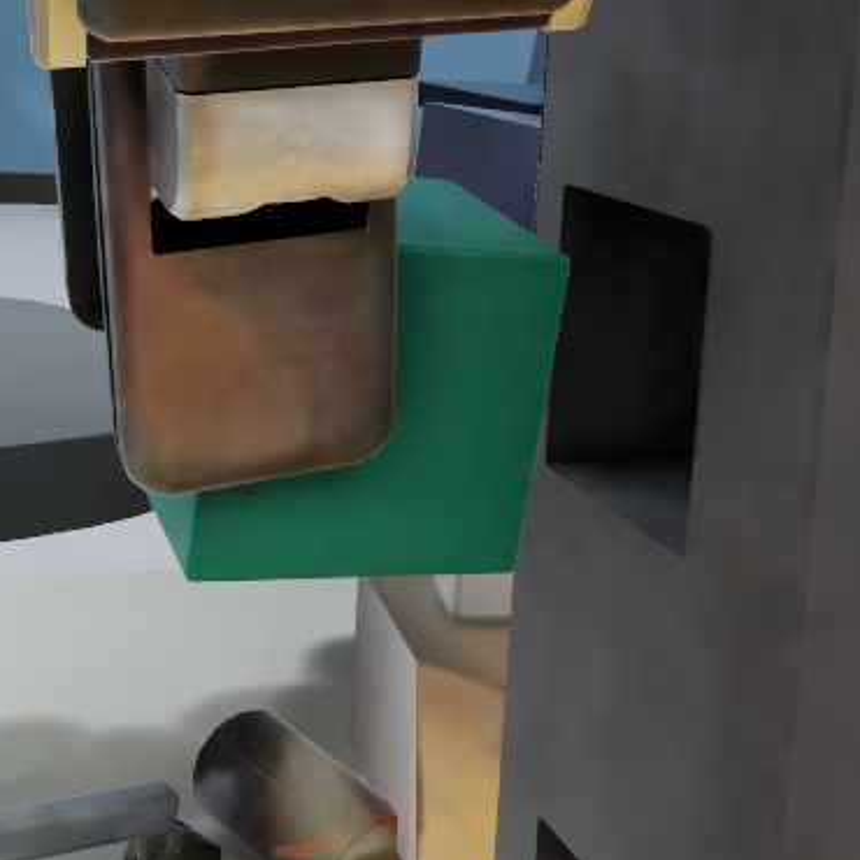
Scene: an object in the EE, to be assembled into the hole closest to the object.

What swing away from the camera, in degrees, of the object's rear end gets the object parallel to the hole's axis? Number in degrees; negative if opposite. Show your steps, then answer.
If it were straight, the object would be seen about 67° from end-on
It's seen about 66° from end-on
Its rear end leans 67 - 66 = 1° toward the camera, so its leading end points away from the camera
=> 1

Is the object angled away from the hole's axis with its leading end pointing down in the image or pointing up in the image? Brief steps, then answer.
Leading end at (482, 364)
10 mm back along its center line: (383, 361)
If it were straight, that would be at (382, 368)
The difference has a component of 7.3 px up in the image
At about 10.91 px/mm, that's 7.3 / 10.91 = 0.7 mm
Its rear end leans asin(0.7 / 10) = 4° that way, so its leading end points down in the image
=> down

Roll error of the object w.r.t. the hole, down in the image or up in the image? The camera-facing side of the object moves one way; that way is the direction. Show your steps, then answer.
Across its leading end, its midline runs from (458, 508) to (508, 215)
Matched to the hole, that would run from (463, 514) to (502, 212)
So it's rolled about 6° down in the image
=> down

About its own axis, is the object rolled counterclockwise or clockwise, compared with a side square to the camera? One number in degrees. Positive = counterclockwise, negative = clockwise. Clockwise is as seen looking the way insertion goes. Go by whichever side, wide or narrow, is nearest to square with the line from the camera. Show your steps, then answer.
Across its leading end, its midline runs from (458, 508) to (508, 215)
Square to the camera, that would run from (476, 521) to (488, 211)
So it's rolled about 18° clockwise
=> -18

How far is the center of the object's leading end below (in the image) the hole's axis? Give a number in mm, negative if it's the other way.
0.1

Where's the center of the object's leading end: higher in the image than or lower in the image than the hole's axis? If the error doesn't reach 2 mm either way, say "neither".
neither
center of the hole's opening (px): (620, 358)
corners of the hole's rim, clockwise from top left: (563, 182), (712, 228), (685, 560), (544, 464)
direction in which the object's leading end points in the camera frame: [0.89, 0.07, 0.45]
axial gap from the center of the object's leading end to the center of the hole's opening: 14.8 mm
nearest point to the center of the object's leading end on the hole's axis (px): (482, 363)
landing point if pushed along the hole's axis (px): (620, 359)
